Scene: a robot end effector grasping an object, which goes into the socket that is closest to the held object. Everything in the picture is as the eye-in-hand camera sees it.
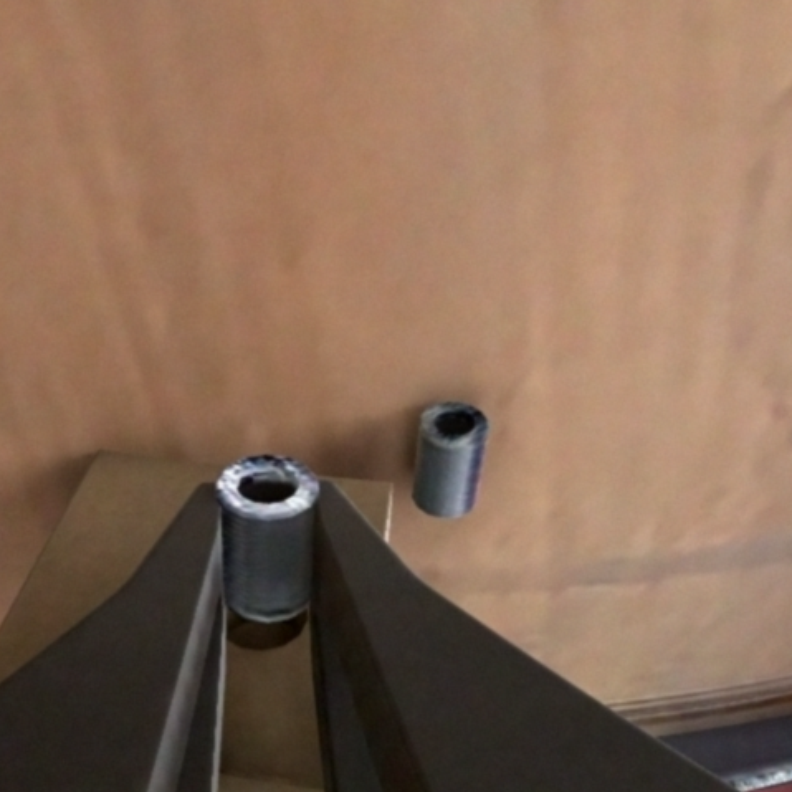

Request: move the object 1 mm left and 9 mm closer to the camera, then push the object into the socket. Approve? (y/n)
No. That move goes the wrong way. Tilt the object's back end 2.2° left and 4.3° closer to the camera, pivoting on its leading end. Move the object 1 mm left and 9 mm farther from the camera. Then guide it straight in.
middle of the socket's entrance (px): [260, 612]
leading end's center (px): [267, 590]
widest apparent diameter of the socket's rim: 95 px
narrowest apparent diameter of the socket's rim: 72 px
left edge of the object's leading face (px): [219, 591]
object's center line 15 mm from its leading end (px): [267, 505]
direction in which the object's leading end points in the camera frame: [0.02, 0.92, 0.39]
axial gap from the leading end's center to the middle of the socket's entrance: 16 mm
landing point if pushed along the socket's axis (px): [270, 658]
